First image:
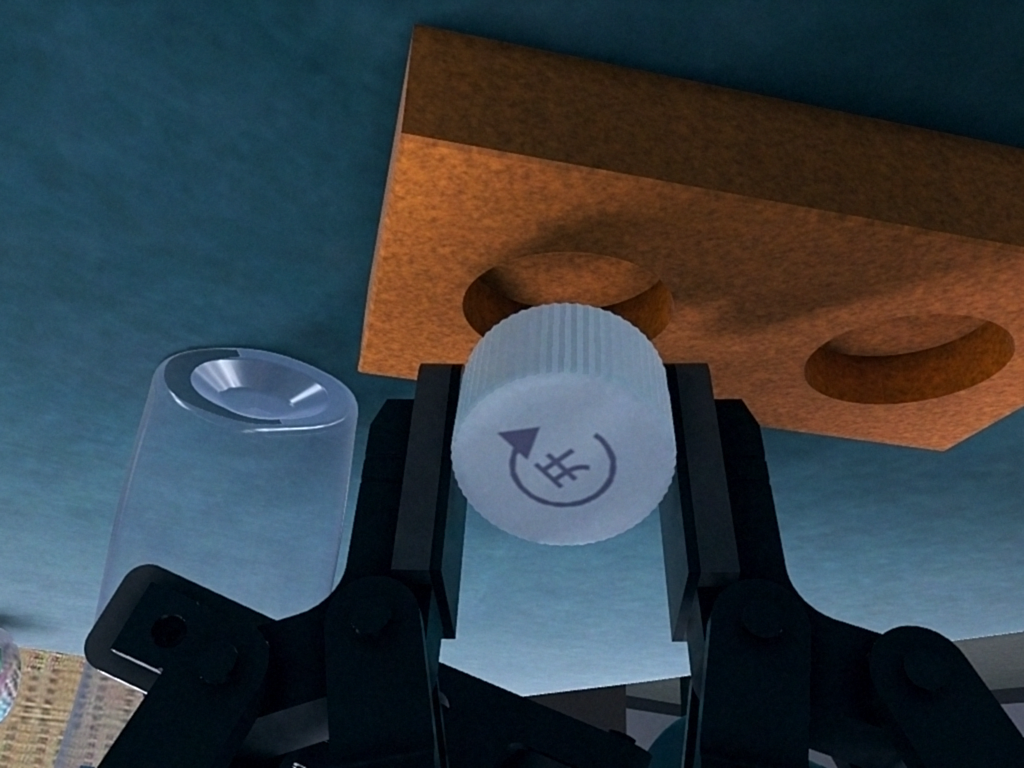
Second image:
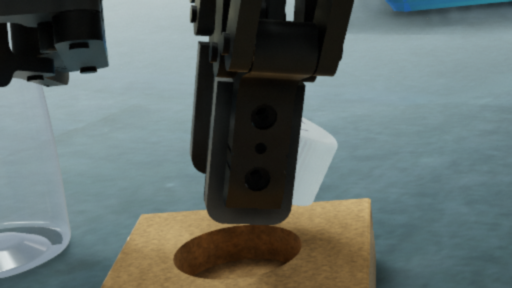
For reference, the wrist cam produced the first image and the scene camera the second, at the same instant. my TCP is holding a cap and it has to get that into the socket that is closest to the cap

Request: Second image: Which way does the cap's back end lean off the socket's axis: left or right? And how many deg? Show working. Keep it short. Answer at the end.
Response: Leading end at (259, 179)
10 mm back along its center line: (274, 147)
If it were straight, that would be at (255, 145)
The difference has a component of 18.6 px right
At about 3.66 px/mm, that's 18.6 / 3.66 = 5.1 mm
Its back end leans asin(5.1 / 10) = 31° that way, so its leading end points left
Answer: Right, 31°

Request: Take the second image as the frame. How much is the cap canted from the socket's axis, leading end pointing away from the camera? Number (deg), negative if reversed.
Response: -4

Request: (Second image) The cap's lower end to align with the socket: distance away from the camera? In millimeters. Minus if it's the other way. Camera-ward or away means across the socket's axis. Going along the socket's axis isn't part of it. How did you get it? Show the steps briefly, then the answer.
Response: The second image: leading end at (259, 179), socket at (237, 250)
The first image: leading end at (564, 392), socket at (567, 311)
Let g be the gap along the axis, d the offset away from the second image's camera, and s the offset to the right in the second image
s ≈ 8.7 mm
In the second image it looks 18.4 mm out along the axis: 0.92 g + 0.4 d - 0.01 s = 18.4
In the first image it looks -0.3 mm across the axis (right is positive): -0.99 d + 0.1 s = -0.3
Solving: g = 19.6 mm, d = 1.2 mm
Answer: -1.2

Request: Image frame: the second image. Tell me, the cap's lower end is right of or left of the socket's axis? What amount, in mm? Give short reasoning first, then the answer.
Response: Leading end at (259, 179), socket at (237, 250)
Gap along the axis ≈ 19.7 mm
Pushed straight in, it lands at (268, 244)
Its miss has a component of 31.0 px right
Scale that way ≈ 3.56 px/mm
Offset = 31.0 / 3.56 = 8.7 mm
Answer: Right, 8.7 mm

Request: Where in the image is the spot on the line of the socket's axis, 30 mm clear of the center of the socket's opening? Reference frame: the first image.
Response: (564, 475)

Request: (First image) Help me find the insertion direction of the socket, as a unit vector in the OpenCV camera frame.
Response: [0.04, -0.90, 0.44]

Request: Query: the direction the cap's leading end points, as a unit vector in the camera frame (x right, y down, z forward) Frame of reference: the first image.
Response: [0.06, -0.55, 0.83]

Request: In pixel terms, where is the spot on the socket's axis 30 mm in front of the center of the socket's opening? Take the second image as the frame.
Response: (223, 149)

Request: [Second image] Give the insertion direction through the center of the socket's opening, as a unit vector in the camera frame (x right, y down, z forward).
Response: [0.12, 0.94, 0.31]

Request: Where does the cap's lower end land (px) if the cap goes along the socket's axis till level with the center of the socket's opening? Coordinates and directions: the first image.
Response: (566, 284)
